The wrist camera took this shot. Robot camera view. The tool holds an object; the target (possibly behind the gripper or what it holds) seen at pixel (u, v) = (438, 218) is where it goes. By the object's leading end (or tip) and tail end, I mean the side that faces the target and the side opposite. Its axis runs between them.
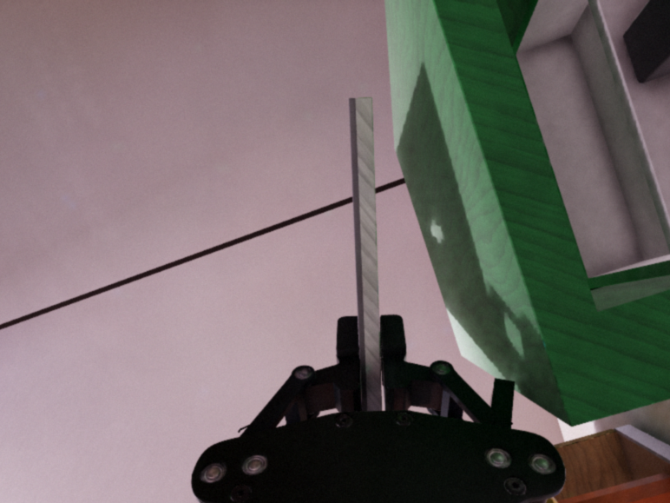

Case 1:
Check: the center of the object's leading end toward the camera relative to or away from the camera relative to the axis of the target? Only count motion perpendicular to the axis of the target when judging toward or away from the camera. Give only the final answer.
Away
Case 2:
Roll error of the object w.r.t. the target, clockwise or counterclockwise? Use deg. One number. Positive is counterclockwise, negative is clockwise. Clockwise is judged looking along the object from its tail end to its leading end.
-12
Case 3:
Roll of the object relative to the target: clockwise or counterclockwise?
Clockwise
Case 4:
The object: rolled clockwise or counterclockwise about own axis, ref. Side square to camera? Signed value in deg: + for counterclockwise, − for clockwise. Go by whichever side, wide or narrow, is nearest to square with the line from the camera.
-4
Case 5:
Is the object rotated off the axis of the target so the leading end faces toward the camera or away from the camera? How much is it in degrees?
Away, 2 degrees
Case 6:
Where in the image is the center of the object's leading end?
(372, 264)
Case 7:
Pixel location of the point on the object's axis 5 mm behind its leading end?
(362, 264)
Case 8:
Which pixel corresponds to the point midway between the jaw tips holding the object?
(370, 333)
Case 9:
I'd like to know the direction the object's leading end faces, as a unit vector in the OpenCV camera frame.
[1.00, -0.04, -0.03]
